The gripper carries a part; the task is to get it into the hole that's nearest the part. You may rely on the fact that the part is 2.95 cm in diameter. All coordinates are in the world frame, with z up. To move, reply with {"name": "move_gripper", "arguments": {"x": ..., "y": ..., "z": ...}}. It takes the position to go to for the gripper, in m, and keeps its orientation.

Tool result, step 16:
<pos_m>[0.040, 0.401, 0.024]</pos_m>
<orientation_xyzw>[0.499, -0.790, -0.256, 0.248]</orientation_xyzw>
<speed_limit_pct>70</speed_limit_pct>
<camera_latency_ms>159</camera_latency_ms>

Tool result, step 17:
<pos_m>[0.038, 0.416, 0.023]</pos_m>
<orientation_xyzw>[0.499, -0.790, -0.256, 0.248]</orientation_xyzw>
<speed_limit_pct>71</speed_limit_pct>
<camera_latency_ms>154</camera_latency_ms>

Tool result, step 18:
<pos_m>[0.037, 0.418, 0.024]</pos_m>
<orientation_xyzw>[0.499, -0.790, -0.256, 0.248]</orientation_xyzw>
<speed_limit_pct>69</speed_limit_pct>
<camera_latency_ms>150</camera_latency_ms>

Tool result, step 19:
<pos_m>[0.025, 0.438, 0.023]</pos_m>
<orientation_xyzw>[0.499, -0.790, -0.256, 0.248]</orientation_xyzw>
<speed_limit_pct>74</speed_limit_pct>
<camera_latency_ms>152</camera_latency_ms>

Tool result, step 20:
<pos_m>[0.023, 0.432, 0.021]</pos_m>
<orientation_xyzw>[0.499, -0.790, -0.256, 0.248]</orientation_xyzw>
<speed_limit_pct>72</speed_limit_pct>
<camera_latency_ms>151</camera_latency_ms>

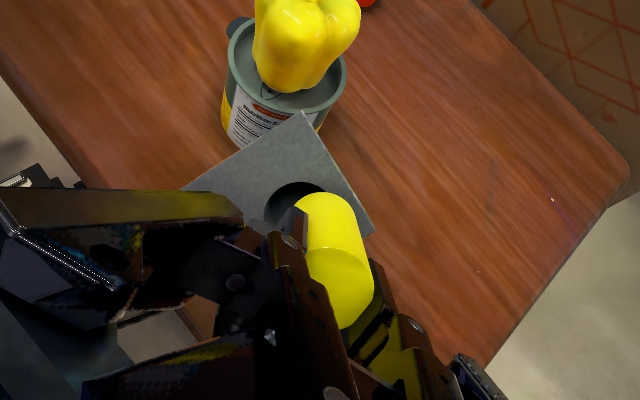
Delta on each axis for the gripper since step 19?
[-0.002, -0.006, -0.002]
